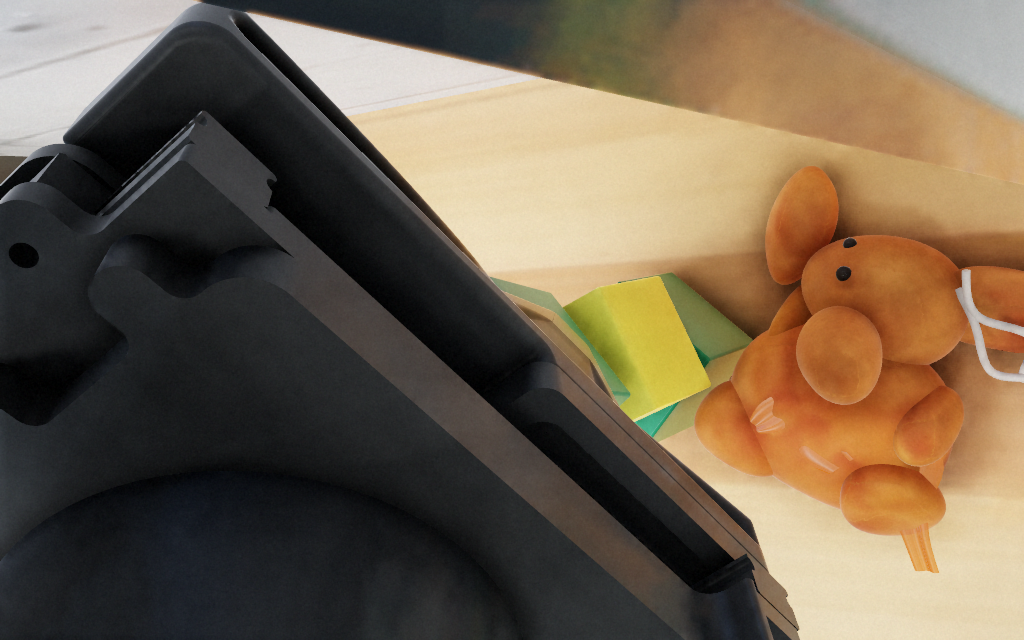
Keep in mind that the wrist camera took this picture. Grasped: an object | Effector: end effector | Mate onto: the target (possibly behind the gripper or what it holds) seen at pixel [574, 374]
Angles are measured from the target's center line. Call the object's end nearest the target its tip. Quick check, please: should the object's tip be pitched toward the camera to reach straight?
Yes
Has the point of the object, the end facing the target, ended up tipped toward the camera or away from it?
Away from it
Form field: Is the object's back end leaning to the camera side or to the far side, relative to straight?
The back end leans 9° to the camera side.
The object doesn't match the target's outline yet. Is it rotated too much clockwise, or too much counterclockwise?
It's rotated too much counterclockwise.
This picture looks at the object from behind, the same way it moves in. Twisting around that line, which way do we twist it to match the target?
Clockwise.
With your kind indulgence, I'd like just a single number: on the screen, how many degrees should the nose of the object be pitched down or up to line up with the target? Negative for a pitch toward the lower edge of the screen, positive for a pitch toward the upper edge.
+10°
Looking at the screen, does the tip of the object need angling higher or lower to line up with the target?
Higher
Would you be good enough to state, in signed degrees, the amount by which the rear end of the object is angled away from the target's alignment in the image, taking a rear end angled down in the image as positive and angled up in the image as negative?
-10°
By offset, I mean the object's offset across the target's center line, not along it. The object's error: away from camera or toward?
Away from the camera.
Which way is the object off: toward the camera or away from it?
Away from the camera, 5.1 mm.
